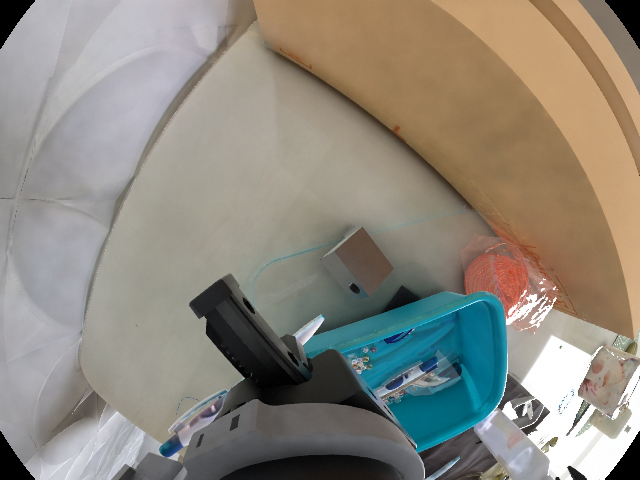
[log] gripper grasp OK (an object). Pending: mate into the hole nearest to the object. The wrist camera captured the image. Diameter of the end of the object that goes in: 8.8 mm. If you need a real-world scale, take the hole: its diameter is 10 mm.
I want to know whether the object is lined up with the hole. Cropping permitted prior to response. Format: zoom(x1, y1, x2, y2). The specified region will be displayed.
zoom(280, 260, 380, 360)
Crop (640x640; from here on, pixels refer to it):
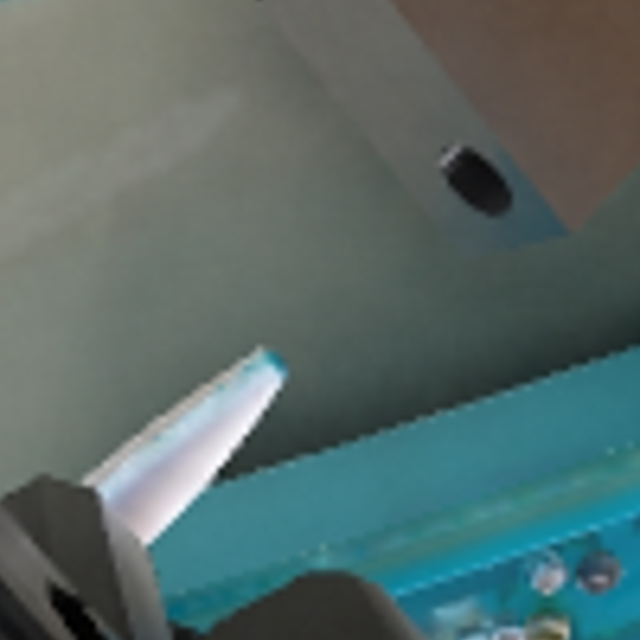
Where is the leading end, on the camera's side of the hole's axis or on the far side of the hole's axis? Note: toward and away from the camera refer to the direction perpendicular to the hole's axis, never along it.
far side
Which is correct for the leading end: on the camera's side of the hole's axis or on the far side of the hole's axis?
far side
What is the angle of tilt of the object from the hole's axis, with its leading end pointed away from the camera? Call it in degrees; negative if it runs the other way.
-2
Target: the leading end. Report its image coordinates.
(276, 359)
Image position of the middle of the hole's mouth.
(475, 181)
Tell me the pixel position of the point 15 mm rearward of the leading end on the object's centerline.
(175, 456)
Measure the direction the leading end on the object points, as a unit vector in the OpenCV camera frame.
[0.68, -0.54, 0.50]
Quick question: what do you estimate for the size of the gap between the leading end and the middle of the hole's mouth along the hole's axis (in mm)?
29.8 mm
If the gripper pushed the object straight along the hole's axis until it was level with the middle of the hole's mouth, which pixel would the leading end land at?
(454, 181)
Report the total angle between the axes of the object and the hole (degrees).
2 degrees
